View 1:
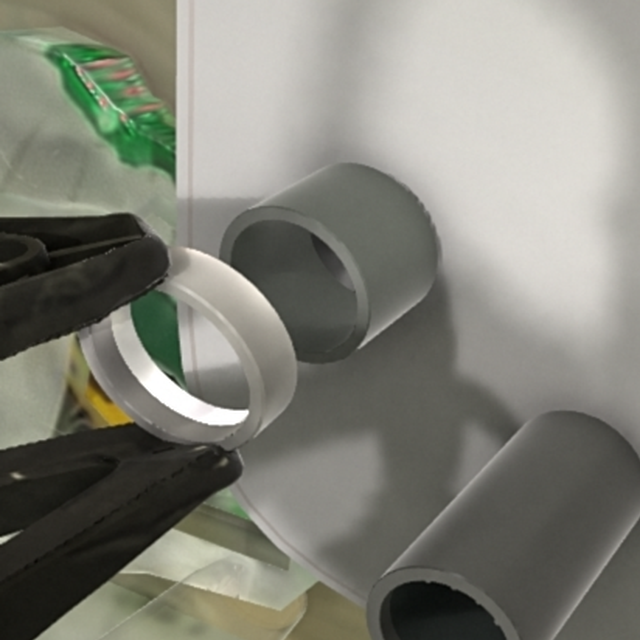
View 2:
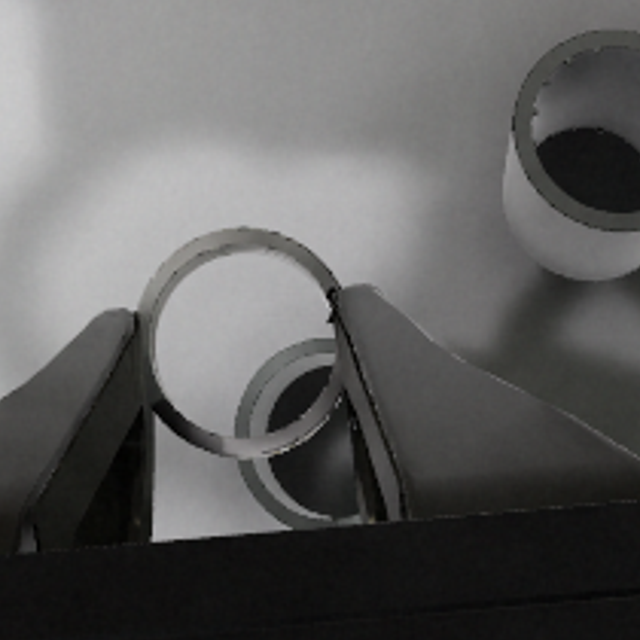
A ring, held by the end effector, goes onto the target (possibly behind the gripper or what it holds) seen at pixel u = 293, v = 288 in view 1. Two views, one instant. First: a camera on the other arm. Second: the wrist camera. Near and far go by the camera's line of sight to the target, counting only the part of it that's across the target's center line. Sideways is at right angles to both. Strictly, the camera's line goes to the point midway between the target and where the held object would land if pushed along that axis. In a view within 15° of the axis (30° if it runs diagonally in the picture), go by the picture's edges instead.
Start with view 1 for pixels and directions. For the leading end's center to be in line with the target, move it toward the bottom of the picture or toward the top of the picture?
Down
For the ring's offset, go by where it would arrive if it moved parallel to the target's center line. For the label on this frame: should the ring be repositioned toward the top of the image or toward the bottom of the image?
Bottom
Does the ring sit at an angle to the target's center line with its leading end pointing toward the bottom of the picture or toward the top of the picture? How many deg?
3.5° up
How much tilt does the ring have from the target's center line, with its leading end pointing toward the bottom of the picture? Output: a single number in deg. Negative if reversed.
-3.5
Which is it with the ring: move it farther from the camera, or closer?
Move it farther from the camera, 12 mm.
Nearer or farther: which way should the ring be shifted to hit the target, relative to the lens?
Farther
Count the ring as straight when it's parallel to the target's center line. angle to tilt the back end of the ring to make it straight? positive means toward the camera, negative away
+2.0°
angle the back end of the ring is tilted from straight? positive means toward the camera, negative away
-2.0°
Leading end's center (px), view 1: [207, 337]
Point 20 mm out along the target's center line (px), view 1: [212, 341]
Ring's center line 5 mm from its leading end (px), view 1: [183, 356]
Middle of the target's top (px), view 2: [327, 435]
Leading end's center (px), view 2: [245, 345]
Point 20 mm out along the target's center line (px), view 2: [316, 429]
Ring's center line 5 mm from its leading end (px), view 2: [243, 341]
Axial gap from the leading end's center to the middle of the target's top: 0.032 m
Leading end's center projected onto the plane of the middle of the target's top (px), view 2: [272, 364]
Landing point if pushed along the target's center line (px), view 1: [340, 250]
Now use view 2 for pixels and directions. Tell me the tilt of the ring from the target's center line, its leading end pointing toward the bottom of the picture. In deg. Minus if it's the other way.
+0.4
